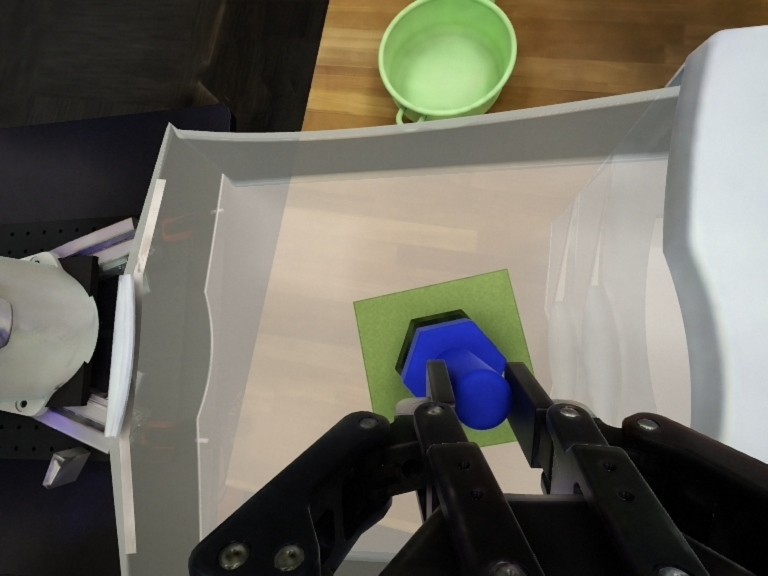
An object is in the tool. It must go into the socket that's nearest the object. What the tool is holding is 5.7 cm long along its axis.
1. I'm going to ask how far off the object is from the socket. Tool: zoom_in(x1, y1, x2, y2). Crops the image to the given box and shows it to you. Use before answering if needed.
zoom_in(380, 290, 560, 470)
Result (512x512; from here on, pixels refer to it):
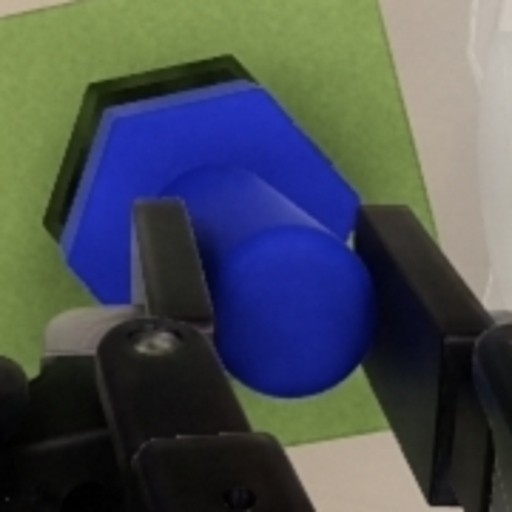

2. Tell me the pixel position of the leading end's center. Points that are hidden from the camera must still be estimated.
(198, 214)

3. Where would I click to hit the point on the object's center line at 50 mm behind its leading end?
(282, 302)

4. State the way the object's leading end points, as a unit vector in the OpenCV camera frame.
[-0.06, -0.05, 1.00]

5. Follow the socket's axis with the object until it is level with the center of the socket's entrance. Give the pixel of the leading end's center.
(198, 213)

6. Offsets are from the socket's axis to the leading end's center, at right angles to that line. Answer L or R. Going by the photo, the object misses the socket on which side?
R

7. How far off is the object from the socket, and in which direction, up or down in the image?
3.0 mm down

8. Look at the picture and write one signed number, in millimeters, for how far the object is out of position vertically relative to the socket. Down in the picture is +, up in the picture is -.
+3.0 mm

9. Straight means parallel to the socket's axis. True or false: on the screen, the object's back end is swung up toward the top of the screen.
False

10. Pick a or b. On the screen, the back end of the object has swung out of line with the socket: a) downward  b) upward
a

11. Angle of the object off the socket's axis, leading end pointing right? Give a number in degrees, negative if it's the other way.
-12
